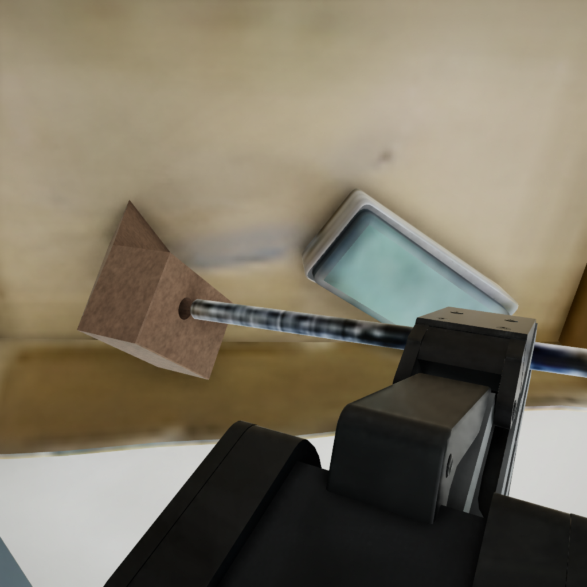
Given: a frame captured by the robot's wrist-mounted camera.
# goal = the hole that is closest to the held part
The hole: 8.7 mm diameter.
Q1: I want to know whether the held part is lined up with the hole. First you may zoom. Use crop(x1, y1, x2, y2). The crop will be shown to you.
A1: crop(140, 260, 260, 380)
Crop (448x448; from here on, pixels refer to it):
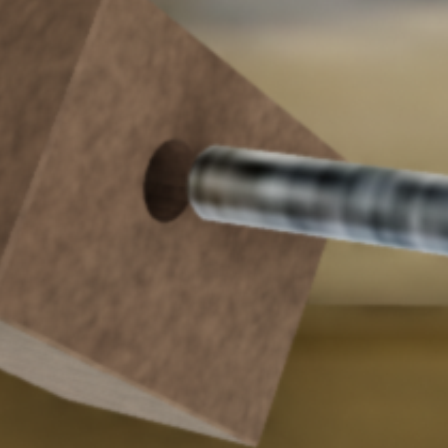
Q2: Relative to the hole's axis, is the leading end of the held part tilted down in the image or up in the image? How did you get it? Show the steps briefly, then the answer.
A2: Leading end at (203, 181)
20 mm back along its center line: (370, 204)
If it were straight, that would be at (366, 211)
The difference has a component of 7.7 px up in the image
At about 10.07 px/mm, that's 7.7 / 10.07 = 0.8 mm
Its back end leans asin(0.8 / 20) = 2° that way, so its leading end points down in the image
Final answer: Down
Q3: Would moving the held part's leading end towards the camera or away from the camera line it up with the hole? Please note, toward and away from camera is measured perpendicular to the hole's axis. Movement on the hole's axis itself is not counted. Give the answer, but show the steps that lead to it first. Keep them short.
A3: Leading end at (203, 181), hole at (170, 180)
Gap along the axis ≈ 3.1 mm
Pushed straight in, it lands at (179, 176)
Its miss has a component of 8.6 px away from the camera
Scale that way ≈ 5.75 px/mm
Offset = 8.6 / 5.75 = 1.5 mm
Final answer: Towards
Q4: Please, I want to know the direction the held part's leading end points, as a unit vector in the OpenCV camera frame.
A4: [-0.91, -0.10, 0.40]
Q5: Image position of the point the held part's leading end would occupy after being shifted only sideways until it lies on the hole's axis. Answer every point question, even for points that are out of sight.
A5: (194, 185)
